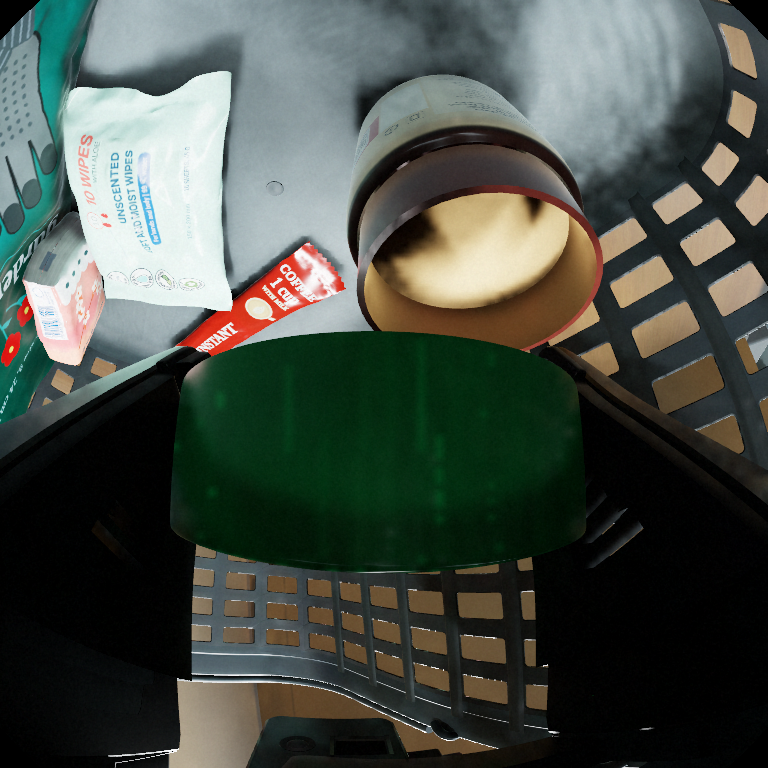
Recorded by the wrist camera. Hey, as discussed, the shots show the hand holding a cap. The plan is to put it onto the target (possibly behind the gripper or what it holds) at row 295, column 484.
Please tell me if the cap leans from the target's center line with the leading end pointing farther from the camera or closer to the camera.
closer
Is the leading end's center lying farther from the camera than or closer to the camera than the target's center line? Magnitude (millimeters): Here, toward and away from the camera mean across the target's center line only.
5.8 mm closer
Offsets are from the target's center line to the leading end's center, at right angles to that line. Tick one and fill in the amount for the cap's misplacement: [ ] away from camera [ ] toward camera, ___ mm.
Toward camera, 5.8 mm
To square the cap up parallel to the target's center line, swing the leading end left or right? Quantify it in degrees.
3° left
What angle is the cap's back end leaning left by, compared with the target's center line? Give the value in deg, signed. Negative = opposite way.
+3
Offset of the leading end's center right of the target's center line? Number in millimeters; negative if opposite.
-23.7
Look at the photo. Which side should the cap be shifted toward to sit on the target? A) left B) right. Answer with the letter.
B
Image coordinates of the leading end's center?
[379, 418]
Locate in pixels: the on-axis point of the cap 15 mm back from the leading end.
[378, 503]
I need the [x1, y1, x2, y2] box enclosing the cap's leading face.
[182, 329, 576, 446]
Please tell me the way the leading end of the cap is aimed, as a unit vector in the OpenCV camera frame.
[0.01, -0.95, 0.32]
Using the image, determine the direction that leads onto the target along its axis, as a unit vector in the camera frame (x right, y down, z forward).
[-0.01, -0.88, 0.47]
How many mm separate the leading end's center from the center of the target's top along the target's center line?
30.7 mm
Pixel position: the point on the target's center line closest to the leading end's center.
[509, 418]
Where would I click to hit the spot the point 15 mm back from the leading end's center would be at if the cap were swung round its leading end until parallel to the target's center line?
[379, 502]
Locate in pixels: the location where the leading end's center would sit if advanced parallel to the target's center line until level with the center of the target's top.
[379, 289]
